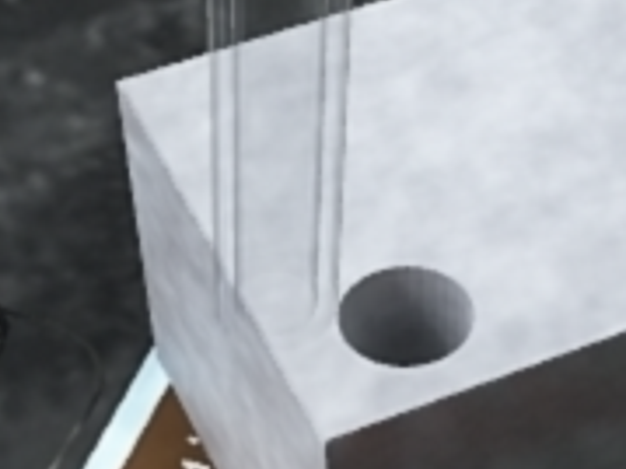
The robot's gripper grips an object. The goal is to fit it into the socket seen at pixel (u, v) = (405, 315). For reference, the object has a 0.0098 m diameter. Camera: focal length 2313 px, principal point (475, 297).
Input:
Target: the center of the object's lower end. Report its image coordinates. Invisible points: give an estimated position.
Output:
(275, 303)

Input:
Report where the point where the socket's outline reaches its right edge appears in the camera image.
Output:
(474, 311)

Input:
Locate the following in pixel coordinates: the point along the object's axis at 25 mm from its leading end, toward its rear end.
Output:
(278, 76)

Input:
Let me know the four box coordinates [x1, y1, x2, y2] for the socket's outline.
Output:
[337, 266, 474, 367]

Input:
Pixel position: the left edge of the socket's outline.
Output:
(337, 319)

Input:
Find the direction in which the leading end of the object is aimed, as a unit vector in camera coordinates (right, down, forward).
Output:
[-0.07, 0.65, 0.76]

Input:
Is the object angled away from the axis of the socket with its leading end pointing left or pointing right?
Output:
Left

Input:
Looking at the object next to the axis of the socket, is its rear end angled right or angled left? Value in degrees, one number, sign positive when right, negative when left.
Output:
4

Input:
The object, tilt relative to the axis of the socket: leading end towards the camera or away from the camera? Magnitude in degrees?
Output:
Away, 3°

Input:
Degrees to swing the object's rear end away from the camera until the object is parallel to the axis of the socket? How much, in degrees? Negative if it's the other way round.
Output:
3

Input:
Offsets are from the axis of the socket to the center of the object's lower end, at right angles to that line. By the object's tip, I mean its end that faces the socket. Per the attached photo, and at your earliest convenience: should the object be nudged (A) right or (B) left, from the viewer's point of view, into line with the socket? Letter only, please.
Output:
A

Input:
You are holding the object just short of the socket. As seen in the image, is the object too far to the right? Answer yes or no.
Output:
No

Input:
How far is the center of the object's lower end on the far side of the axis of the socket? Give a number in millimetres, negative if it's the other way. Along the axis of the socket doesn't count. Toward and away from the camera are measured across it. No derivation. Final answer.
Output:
-2
